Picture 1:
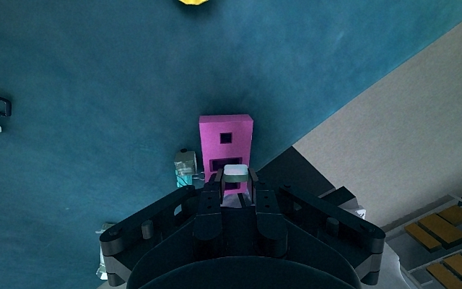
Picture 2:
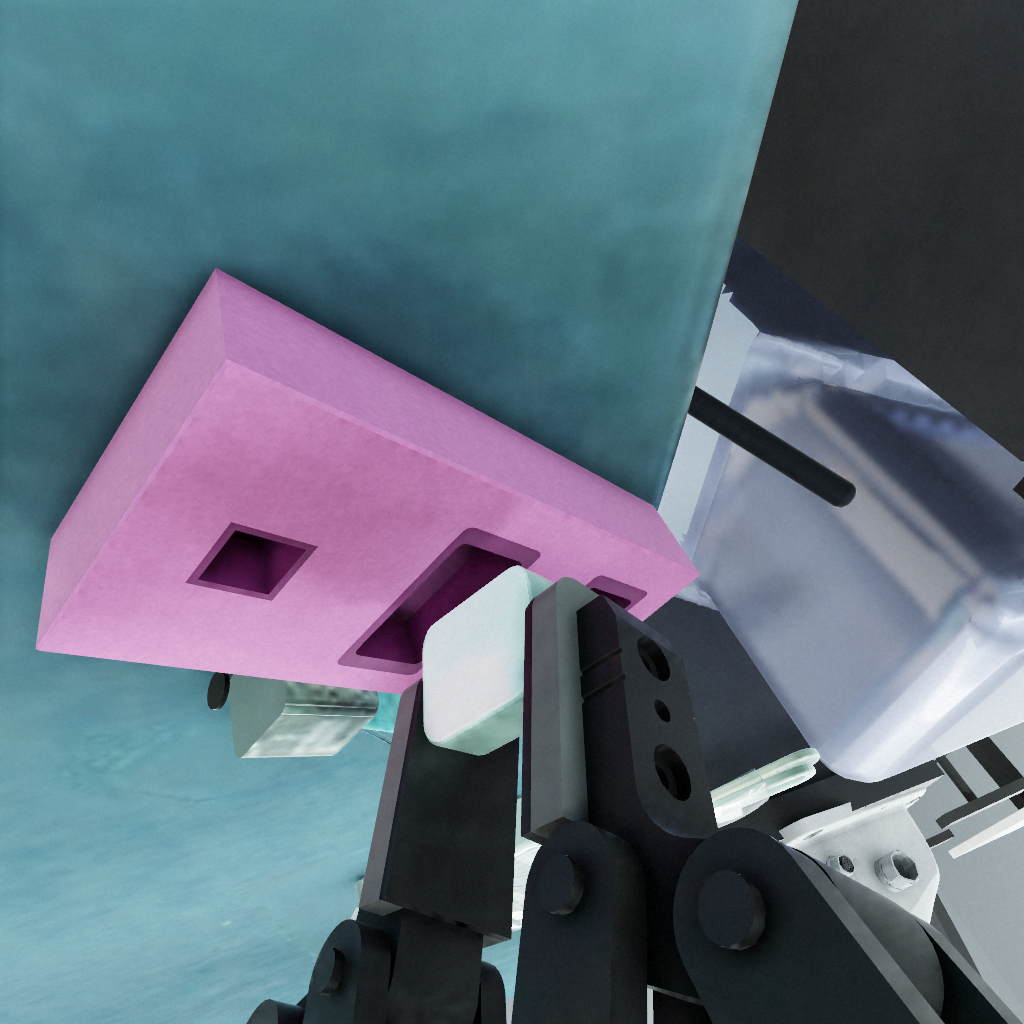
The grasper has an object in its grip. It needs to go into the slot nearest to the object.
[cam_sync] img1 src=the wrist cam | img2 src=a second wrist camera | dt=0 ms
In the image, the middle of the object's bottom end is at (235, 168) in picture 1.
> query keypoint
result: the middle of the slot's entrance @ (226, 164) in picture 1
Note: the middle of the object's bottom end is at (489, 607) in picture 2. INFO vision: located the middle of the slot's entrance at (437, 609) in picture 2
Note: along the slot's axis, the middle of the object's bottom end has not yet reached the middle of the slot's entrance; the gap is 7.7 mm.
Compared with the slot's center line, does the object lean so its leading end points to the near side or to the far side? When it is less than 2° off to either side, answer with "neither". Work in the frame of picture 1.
Far side
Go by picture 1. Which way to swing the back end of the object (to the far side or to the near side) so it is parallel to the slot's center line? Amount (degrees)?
Far side, 13°
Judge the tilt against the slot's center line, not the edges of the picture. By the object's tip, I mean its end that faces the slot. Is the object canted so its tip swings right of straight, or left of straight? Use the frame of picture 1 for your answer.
Right
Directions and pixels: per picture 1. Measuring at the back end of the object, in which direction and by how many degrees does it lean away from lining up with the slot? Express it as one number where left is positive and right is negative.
+8°
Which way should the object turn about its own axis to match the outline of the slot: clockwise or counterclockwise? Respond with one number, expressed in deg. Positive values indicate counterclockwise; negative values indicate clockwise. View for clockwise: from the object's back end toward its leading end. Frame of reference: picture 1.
-2
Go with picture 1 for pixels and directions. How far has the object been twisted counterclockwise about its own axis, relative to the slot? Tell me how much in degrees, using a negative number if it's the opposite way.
2
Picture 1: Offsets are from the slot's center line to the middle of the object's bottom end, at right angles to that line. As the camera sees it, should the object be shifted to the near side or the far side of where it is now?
the near side
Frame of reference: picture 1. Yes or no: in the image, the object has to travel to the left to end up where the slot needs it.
Yes
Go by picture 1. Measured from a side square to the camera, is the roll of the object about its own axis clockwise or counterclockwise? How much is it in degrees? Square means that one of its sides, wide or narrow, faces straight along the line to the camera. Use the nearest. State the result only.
0°
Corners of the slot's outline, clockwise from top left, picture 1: (212, 160), (239, 158), (238, 168), (212, 170)
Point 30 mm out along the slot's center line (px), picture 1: (229, 182)
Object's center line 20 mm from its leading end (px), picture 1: (235, 177)
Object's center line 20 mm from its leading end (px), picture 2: (497, 718)
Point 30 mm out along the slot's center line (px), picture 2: (488, 761)
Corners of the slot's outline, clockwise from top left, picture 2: (462, 542), (524, 563), (417, 664), (352, 654)
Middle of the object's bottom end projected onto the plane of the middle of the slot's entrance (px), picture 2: (476, 573)
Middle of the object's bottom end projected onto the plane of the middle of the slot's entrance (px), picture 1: (234, 164)
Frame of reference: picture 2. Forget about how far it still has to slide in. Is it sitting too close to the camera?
Yes
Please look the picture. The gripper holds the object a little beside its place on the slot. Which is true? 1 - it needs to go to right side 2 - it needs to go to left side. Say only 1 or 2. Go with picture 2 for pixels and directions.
2
